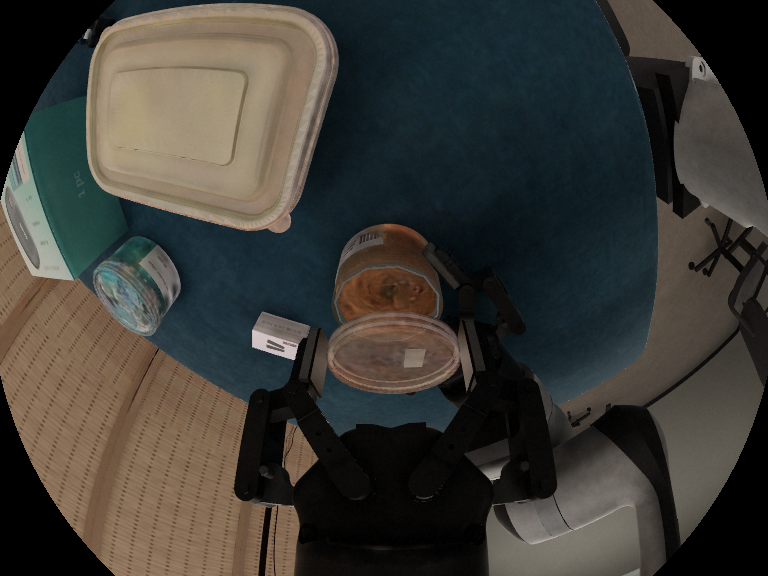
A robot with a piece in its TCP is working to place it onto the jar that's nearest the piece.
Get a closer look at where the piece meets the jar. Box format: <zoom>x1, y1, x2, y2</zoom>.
<zoom>280, 230, 500, 450</zoom>
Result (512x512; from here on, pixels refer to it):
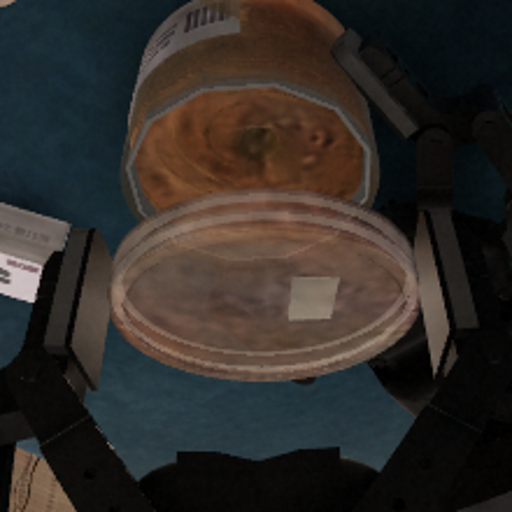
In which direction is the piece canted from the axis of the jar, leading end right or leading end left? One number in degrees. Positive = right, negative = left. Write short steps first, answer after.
Leading end at (264, 285)
10 mm back along its center line: (264, 316)
If it were straight, that would be at (264, 314)
The difference has a component of 0.2 px left
At about 3.64 px/mm, that's 0.2 / 3.64 = 0.1 mm
Its back end leans asin(0.1 / 10) = 1° that way, so its leading end points right
=> 1
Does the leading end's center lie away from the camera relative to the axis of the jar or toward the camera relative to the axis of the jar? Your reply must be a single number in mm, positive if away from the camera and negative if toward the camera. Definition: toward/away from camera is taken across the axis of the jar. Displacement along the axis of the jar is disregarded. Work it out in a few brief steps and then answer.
Leading end at (264, 285), jar at (249, 183)
Gap along the axis ≈ 36.7 mm
Pushed straight on, it lands at (262, 194)
Its miss has a component of 11.0 px away from the camera
Scale that way ≈ 2.2 px/mm
Offset = 11.0 / 2.2 = 5.0 mm
=> 5.0
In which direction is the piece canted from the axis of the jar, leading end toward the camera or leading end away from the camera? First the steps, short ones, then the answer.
If it were straight, the piece would be seen about 54° from end-on
It's seen about 58° from end-on
Its back end leans 58 - 54 = 4° away from the camera, so its leading end points toward the camera
=> toward
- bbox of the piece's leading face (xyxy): [111, 187, 414, 351]
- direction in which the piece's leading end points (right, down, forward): [0.01, -0.70, 0.71]
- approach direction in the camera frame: [0.00, -0.64, 0.77]
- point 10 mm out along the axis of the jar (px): (250, 206)
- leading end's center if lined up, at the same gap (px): (250, 275)
